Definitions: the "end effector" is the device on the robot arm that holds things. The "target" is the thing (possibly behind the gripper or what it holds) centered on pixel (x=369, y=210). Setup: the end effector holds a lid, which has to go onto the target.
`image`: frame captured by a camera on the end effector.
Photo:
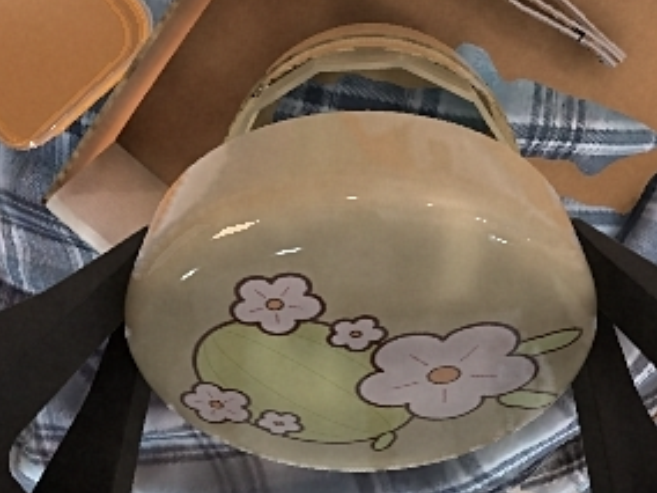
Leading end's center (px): [360, 292]
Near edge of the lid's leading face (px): [367, 110]
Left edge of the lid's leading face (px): [150, 280]
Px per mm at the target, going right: 4.6
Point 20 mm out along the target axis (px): [368, 255]
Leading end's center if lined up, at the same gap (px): [367, 288]
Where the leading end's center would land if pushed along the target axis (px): [363, 213]
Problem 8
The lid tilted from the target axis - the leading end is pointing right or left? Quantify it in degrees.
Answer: 2° left
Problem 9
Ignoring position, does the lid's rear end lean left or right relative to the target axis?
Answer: Right
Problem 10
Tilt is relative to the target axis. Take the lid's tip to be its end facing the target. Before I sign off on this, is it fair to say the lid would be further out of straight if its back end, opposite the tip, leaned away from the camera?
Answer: Yes
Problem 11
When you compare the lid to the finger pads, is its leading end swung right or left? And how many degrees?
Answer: 0°
